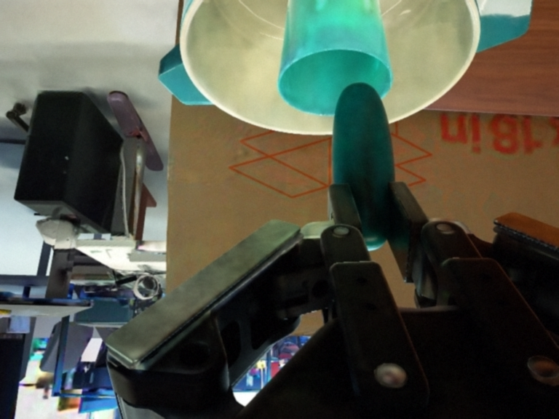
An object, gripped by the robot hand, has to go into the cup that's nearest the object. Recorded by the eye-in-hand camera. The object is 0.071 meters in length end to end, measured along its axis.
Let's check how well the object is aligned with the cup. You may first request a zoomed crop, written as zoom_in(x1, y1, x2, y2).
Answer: zoom_in(250, 0, 500, 250)
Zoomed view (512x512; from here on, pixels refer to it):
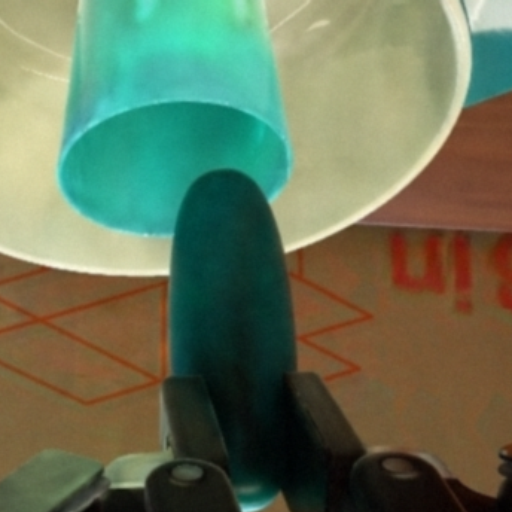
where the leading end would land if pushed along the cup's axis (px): [220, 171]
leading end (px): [220, 177]
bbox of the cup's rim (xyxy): [62, 103, 287, 234]
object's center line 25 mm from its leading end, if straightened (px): [226, 285]
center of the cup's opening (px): [173, 176]
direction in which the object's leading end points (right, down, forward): [0.01, -0.95, 0.32]
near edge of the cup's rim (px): [167, 102]

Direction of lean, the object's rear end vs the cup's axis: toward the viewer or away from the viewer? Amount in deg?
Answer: 0.6 deg away

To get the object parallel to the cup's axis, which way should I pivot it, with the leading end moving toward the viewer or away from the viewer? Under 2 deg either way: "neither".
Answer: neither
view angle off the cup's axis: 55.7 deg
